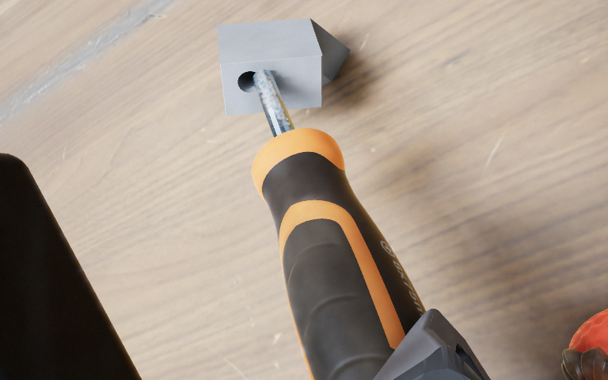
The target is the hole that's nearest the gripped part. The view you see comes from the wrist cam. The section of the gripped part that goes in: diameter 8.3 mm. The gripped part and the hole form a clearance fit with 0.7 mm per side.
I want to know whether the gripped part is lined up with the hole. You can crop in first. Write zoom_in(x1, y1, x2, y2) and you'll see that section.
zoom_in(200, 40, 300, 140)
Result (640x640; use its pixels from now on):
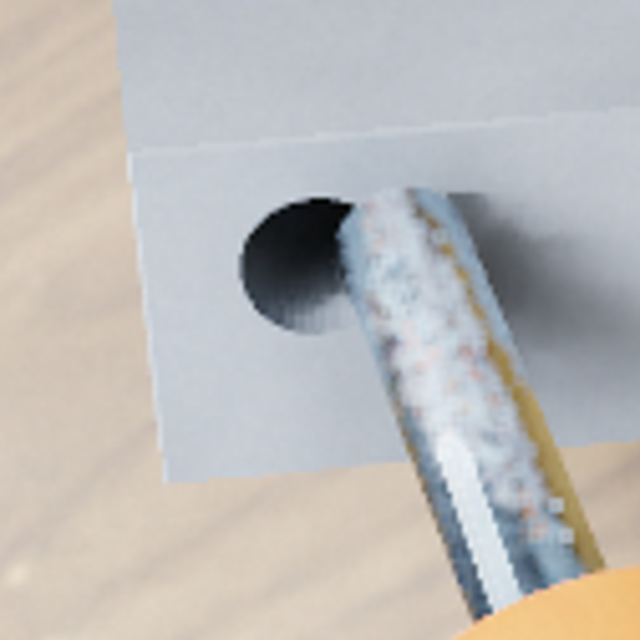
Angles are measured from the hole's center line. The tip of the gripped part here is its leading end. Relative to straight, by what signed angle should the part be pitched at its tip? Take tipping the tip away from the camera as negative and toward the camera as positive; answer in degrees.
-9°
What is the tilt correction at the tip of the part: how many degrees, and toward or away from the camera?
9° away from the camera
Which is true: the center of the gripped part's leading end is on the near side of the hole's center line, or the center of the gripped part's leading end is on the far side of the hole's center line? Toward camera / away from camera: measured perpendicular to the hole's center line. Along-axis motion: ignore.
near side
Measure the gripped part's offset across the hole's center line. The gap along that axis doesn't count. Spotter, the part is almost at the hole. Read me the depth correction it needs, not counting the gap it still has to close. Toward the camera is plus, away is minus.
-2.0 mm
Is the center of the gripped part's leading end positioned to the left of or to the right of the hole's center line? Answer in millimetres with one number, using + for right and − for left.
5.4
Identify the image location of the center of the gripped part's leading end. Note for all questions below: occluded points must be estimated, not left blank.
(398, 240)
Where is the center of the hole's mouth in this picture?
(316, 267)
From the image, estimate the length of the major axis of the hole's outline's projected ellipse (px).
155 px
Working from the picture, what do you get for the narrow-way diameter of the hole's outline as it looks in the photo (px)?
136 px
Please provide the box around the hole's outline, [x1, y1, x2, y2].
[240, 198, 393, 334]
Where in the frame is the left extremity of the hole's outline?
(240, 279)
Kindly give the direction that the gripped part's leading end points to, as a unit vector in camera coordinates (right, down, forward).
[-0.28, -0.71, 0.65]
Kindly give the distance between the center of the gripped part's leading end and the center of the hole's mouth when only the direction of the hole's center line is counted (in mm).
1.8 mm
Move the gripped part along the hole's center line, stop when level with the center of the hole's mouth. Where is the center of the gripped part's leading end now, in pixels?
(396, 225)
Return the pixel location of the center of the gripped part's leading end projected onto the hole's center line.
(319, 281)
